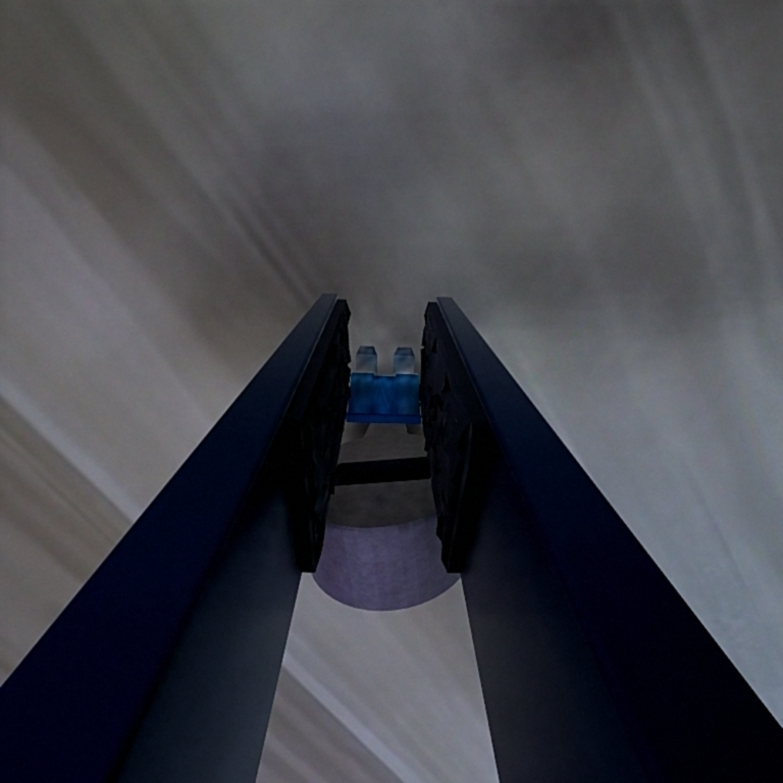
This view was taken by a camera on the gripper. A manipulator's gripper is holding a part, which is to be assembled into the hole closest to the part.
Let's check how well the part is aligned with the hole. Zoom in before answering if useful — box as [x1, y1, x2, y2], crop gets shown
[300, 320, 500, 520]
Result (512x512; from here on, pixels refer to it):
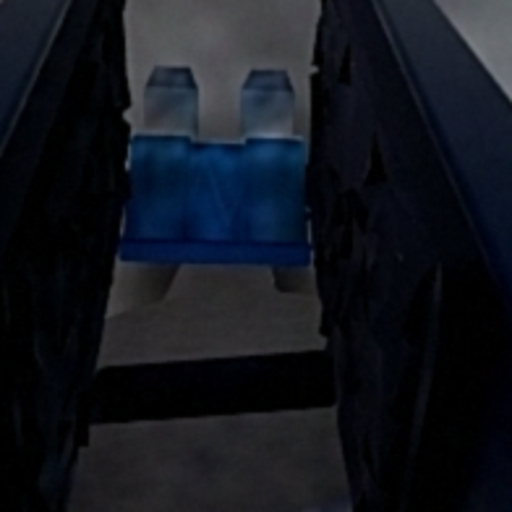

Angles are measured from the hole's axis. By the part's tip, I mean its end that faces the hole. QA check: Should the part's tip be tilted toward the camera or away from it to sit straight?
The tip should be tilted 8° away from the camera.

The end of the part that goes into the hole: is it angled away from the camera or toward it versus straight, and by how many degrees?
Toward the camera, 8°

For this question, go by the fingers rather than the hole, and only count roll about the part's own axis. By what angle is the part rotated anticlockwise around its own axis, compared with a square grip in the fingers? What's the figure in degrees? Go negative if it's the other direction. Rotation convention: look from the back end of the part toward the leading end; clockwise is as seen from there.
0

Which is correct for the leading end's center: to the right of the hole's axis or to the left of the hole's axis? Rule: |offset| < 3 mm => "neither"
neither

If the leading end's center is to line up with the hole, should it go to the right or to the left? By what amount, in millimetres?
Left, 2 mm

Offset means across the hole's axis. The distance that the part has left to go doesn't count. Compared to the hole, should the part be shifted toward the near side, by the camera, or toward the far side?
Toward the near side, 3 mm.

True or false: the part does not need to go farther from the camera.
True

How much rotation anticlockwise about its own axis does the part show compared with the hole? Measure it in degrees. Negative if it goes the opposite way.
3

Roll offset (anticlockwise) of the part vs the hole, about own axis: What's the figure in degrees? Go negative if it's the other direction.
3
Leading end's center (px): (215, 258)
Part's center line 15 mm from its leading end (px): (219, 108)
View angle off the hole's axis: 60°
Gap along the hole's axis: 12 mm
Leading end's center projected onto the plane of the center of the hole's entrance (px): (227, 366)
